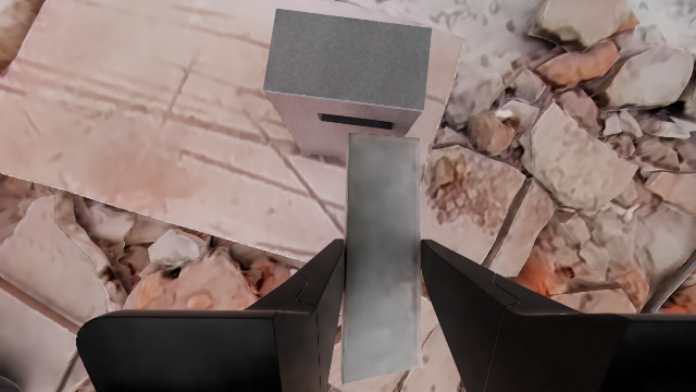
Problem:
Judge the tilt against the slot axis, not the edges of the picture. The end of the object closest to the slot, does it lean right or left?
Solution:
It leans left.

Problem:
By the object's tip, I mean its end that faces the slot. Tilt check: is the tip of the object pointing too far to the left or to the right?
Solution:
left

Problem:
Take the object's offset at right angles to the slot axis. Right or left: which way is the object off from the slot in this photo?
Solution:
It's off to the right.

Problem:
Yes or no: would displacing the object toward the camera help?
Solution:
Yes

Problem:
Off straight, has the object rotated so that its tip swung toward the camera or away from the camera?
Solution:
Toward the camera

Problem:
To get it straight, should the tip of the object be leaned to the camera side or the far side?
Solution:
Lean it 6° to the far side.

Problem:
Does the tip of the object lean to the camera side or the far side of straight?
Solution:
It leans to the camera side, by 6°.
